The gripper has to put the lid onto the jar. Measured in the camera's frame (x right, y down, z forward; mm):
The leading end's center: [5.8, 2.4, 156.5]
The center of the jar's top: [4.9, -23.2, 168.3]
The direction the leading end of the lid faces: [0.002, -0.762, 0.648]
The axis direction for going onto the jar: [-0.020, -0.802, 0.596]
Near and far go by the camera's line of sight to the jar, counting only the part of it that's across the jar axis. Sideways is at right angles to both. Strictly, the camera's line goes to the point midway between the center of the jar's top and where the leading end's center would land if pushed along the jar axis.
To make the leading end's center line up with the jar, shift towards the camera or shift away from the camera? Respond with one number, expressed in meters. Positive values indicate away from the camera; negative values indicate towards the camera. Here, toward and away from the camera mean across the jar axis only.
-0.006
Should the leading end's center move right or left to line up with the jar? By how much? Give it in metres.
0.000 m
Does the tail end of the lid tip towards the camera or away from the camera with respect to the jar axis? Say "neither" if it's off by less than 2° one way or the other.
Towards
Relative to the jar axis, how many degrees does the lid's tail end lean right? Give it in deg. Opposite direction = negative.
-1
